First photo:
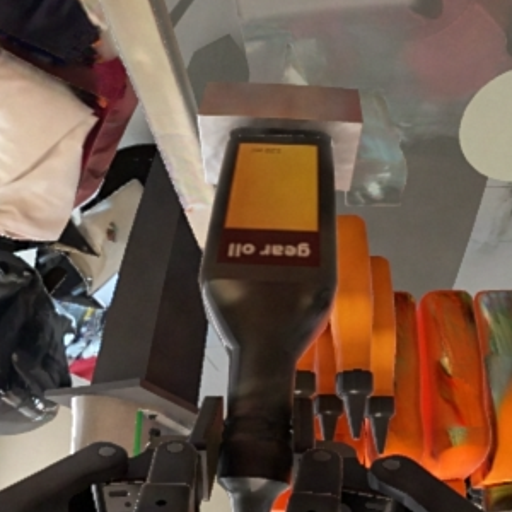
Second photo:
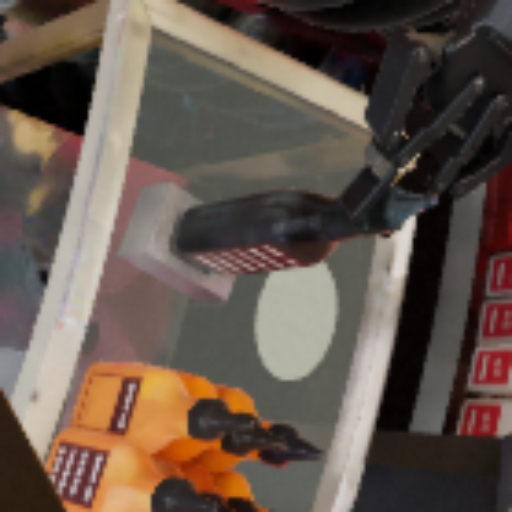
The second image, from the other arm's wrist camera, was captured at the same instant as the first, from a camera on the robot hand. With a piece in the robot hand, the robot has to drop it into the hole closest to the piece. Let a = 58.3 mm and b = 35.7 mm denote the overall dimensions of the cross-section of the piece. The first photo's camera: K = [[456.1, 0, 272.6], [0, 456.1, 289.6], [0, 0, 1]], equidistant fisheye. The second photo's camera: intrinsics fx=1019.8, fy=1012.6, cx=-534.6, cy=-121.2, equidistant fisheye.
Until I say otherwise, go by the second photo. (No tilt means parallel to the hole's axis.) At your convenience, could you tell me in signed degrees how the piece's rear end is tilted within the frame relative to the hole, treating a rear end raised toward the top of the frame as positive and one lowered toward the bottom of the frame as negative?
+2°
